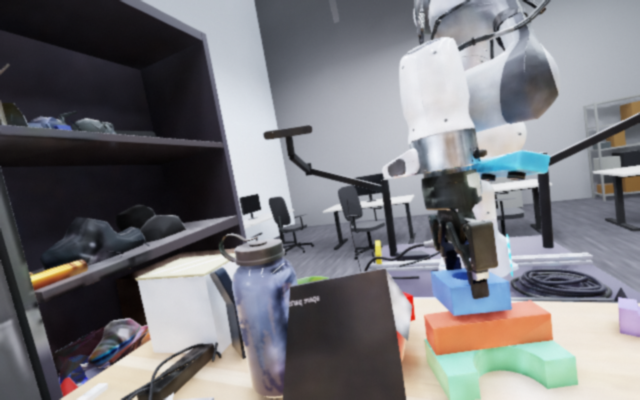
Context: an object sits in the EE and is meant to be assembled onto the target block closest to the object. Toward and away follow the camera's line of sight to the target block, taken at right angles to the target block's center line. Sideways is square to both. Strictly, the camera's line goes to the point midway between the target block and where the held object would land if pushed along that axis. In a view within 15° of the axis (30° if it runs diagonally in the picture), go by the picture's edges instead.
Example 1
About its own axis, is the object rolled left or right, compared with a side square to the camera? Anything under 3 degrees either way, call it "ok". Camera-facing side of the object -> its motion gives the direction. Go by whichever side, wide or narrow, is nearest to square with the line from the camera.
right
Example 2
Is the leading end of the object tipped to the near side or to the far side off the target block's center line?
near side
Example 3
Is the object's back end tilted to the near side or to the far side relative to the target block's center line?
far side
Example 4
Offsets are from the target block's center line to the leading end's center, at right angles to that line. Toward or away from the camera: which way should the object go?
Toward the camera
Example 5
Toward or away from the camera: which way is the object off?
Away from the camera
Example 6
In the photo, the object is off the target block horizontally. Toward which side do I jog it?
The right side
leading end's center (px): (468, 302)
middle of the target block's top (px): (483, 313)
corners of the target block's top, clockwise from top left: (422, 314), (530, 299), (551, 312), (432, 328)
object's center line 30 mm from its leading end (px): (466, 281)
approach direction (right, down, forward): [0.16, 0.98, 0.10]
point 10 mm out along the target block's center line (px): (482, 306)
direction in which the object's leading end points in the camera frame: [0.12, 0.99, 0.02]
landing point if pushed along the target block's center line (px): (469, 305)
